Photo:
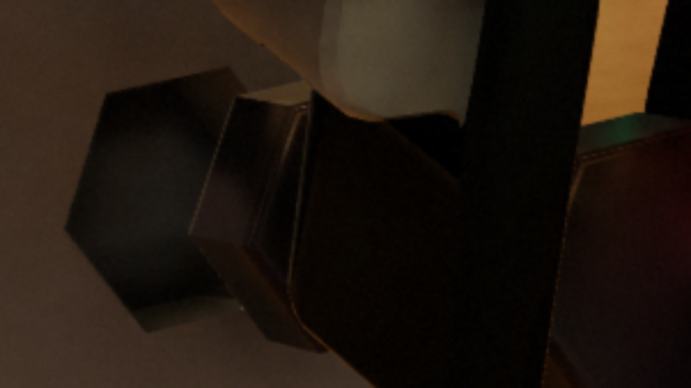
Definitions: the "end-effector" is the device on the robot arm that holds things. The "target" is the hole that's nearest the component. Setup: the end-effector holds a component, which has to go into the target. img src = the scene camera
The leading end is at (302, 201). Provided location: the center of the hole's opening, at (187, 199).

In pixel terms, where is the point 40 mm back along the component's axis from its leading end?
(593, 263)

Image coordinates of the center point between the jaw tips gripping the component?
(582, 316)

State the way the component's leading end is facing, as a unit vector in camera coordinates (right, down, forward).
[-0.49, -0.14, 0.86]

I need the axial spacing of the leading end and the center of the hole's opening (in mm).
18 mm

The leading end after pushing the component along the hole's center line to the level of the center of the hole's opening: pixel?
(194, 194)

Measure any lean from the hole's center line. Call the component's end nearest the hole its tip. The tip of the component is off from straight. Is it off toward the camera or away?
toward

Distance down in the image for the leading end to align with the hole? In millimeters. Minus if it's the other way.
0

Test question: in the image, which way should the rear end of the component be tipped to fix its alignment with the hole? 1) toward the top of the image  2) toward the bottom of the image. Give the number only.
1

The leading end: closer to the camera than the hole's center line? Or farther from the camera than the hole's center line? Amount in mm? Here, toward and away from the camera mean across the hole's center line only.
Farther, 1 mm

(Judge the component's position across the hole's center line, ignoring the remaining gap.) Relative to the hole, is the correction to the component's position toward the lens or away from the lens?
Toward the lens

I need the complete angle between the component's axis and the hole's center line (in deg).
5°
